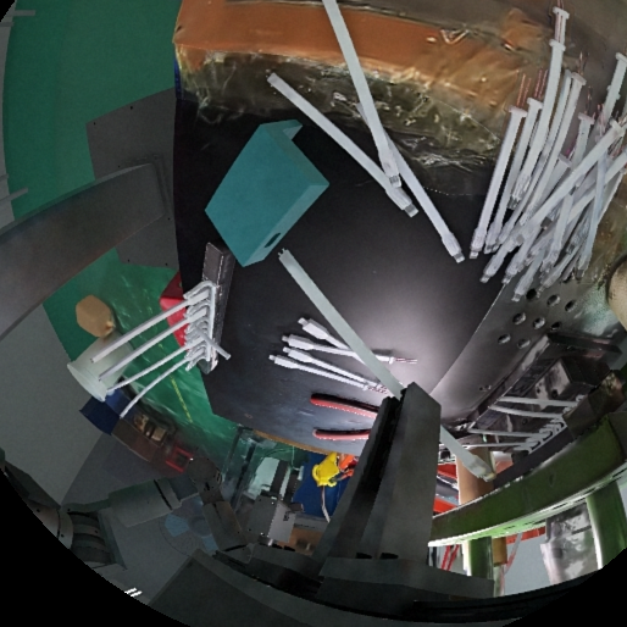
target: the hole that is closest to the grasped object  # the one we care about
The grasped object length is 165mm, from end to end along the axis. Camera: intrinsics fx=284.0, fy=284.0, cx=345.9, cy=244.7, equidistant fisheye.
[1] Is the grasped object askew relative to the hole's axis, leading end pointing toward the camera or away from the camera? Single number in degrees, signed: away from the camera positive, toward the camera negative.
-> 5

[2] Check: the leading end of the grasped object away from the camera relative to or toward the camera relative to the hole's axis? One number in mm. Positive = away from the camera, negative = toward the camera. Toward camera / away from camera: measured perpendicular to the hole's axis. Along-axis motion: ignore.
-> 2.2

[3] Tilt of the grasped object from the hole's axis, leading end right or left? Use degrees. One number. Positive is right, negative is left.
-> -1

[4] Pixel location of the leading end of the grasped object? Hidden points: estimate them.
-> [280, 250]

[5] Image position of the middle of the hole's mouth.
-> [272, 240]

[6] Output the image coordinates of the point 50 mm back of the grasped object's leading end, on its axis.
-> [349, 333]

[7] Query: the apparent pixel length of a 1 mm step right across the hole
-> 2.1

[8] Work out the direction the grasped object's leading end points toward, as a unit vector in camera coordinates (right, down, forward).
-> [-0.66, -0.73, 0.20]

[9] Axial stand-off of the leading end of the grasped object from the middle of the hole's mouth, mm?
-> 6.0 mm
